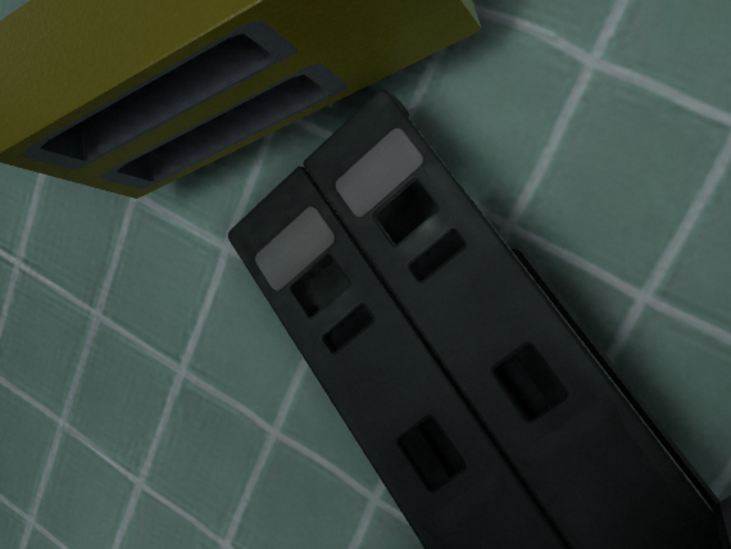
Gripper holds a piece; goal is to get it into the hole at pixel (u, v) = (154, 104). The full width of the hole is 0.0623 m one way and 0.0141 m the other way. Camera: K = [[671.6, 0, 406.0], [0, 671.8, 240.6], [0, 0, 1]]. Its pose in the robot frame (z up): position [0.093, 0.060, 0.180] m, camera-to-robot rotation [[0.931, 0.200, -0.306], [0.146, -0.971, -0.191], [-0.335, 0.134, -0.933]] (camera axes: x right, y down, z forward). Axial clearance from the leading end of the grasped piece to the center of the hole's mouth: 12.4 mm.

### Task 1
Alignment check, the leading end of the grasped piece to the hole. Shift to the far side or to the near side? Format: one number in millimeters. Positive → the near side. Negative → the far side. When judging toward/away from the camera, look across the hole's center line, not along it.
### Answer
21.8
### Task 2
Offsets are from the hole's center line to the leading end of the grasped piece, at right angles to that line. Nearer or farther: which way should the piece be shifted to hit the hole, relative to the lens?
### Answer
Nearer
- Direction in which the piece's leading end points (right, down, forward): [-0.57, -0.78, 0.26]
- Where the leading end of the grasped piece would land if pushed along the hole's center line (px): (300, 125)
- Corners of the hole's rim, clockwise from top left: (36, 147), (239, 31), (279, 58), (86, 162)
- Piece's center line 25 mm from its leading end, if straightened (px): (329, 252)
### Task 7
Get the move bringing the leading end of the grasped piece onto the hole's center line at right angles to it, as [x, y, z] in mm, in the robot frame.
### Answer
[-19.2, 1.2, 35.7]
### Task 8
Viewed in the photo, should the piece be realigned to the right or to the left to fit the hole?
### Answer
Left
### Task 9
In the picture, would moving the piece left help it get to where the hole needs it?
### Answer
Yes
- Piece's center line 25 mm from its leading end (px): (360, 238)
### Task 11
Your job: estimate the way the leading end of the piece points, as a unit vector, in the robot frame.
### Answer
[-0.76, 0.63, -0.16]
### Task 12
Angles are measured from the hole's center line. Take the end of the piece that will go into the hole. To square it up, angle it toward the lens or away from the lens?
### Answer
Toward the lens
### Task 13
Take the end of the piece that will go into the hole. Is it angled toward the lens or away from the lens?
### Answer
Away from the lens
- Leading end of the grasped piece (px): (309, 166)
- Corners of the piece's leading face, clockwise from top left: (225, 234), (382, 86), (396, 95), (245, 235)
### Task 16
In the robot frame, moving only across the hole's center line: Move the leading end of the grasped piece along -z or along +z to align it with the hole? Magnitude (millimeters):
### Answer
35.7 mm +z
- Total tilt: 20°
